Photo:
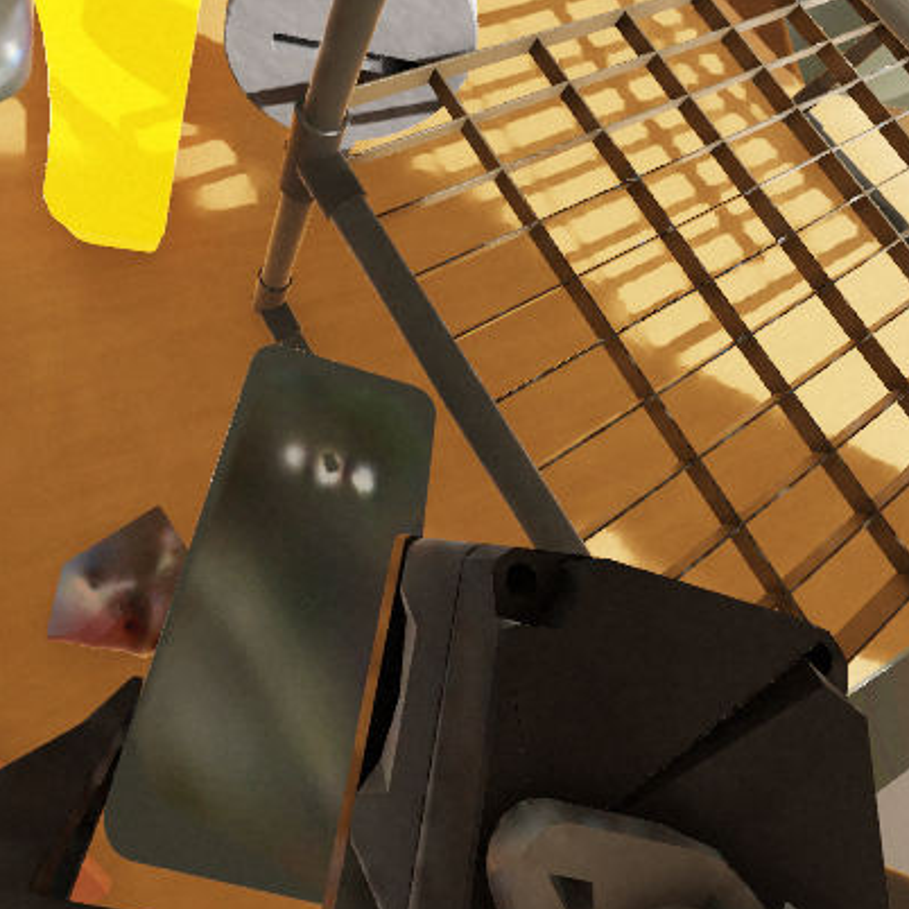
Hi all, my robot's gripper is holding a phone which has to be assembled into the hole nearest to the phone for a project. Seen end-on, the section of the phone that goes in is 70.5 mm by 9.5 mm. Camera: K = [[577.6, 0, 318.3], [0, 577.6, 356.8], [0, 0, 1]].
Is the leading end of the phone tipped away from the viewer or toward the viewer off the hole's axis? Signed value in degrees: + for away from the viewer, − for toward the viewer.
15.4
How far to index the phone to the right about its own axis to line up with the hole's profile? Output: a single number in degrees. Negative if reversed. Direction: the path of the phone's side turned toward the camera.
0.2
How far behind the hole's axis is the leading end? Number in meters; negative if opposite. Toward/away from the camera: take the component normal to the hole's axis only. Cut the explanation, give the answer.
0.0002
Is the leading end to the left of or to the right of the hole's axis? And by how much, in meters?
0.0032 m right
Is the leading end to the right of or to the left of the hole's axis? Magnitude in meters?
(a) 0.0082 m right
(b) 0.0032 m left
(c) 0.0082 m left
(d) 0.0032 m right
d
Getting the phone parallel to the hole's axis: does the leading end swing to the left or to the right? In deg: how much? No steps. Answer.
9.1 degrees left
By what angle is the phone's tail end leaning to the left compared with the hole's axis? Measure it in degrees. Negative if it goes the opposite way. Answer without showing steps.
9.1
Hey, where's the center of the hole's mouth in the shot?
(349, 57)
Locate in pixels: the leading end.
(347, 370)
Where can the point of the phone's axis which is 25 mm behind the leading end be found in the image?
(334, 428)
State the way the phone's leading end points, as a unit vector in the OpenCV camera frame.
[0.21, -0.81, 0.55]
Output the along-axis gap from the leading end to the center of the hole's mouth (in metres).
0.1508
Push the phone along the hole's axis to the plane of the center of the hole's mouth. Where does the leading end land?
(356, 57)
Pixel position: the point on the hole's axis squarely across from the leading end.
(339, 369)
